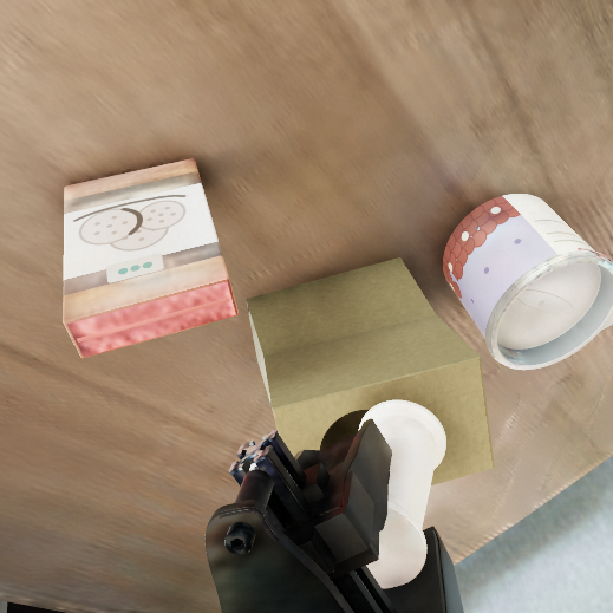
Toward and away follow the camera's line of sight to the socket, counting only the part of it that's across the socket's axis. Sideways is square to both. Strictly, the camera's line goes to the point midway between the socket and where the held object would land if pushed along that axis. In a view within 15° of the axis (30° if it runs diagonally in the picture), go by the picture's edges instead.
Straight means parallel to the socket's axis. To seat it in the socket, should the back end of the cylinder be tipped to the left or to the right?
right
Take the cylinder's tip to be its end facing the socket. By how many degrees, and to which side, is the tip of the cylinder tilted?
26° to the right
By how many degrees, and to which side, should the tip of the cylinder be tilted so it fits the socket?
26° to the left
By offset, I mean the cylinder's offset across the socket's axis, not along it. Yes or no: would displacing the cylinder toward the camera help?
No
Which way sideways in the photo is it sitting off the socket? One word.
right
